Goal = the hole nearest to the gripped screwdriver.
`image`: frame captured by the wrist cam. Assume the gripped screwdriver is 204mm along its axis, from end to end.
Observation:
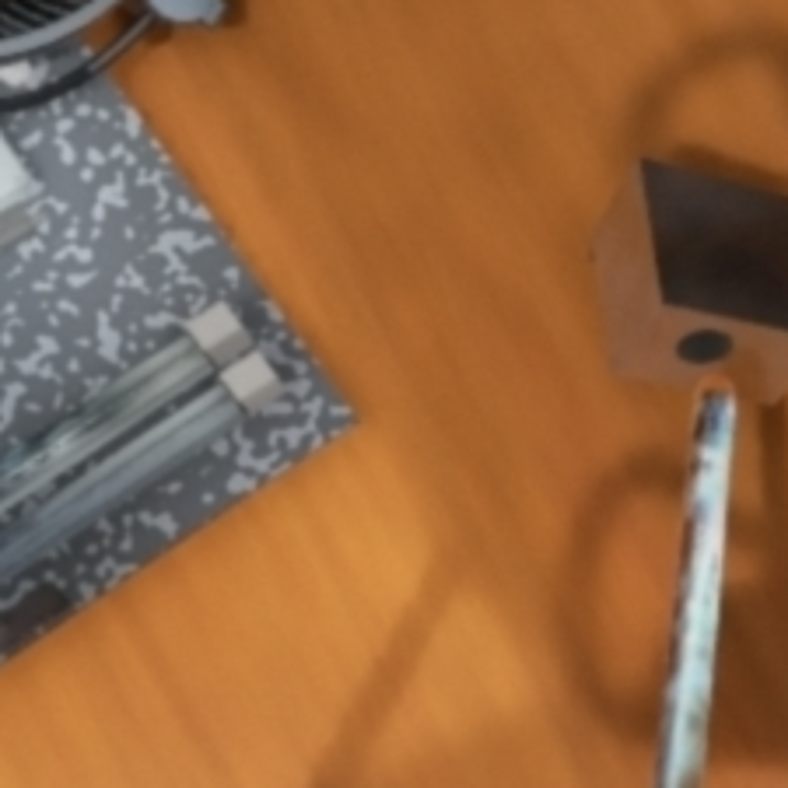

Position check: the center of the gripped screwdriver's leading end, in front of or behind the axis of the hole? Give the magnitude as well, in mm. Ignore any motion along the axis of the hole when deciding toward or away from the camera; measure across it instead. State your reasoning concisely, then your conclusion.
Leading end at (715, 384), hole at (704, 346)
Gap along the axis ≈ 18.1 mm
Pushed straight in, it lands at (700, 299)
Its miss has a component of 47.8 px toward the viewer
Scale that way ≈ 3.5 px/mm
Offset = 47.8 / 3.5 = 13.7 mm
Answer: in front, 13.7 mm
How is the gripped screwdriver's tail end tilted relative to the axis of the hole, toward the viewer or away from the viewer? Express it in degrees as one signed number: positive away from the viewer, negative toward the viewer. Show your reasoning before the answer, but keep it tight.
If it were straight, the gripped screwdriver would be seen about 55° from end-on
It's seen about 50° from end-on
Its tail end leans 55 - 50 = 5° toward the viewer, so its leading end points away from the viewer
Answer: -5
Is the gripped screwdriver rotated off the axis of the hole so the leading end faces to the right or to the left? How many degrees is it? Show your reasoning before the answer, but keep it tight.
Leading end at (715, 384)
50 mm back along its center line: (706, 644)
If it were straight, that would be at (762, 654)
The difference has a component of 52.7 px to the left
At about 6.74 px/mm, that's 52.7 / 6.74 = 7.8 mm
Its tail end leans asin(7.8 / 50) = 9° that way, so its leading end points to the right
Answer: right, 9°
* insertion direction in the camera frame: [-0.16, -0.85, 0.49]
